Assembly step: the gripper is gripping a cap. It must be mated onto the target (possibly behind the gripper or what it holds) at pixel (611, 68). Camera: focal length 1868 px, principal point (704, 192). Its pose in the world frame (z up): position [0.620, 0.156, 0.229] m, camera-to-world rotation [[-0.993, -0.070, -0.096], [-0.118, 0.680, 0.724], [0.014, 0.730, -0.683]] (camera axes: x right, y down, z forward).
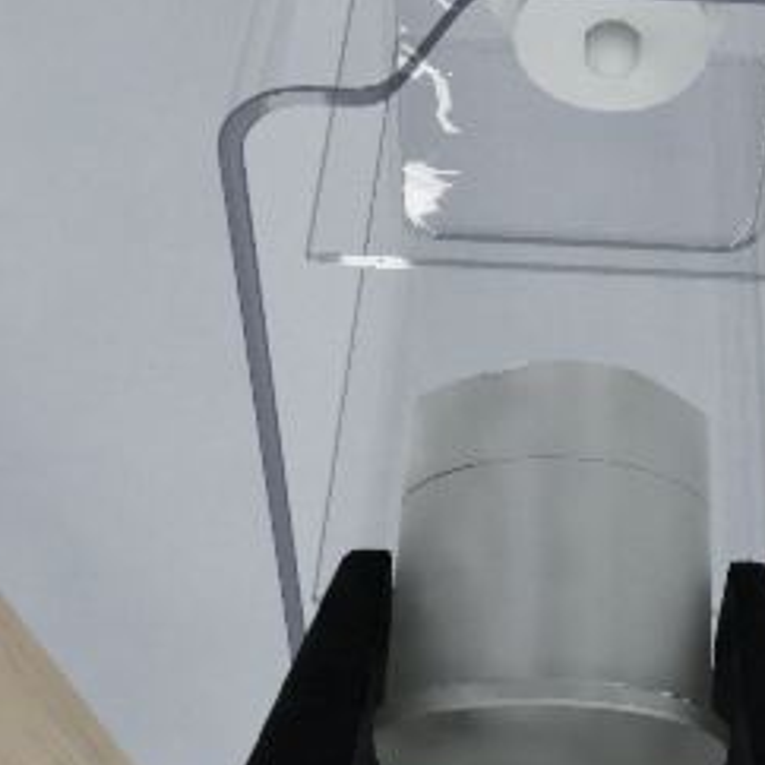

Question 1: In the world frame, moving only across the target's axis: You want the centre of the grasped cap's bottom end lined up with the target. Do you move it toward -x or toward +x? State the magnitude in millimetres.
3.2 mm -x
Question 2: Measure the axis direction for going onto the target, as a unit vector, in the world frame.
[0.00, 0.00, -1.00]
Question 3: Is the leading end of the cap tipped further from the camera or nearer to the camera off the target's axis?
Nearer
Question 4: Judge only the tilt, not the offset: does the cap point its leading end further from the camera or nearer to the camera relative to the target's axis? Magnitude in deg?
12° nearer
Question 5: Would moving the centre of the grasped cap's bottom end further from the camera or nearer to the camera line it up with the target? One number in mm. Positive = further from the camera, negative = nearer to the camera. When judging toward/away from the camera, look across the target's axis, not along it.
0.1
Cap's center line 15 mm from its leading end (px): (553, 608)
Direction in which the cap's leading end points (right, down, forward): [0.00, -0.85, 0.52]
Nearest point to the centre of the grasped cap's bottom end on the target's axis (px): (600, 428)
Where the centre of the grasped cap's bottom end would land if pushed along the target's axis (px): (577, 66)
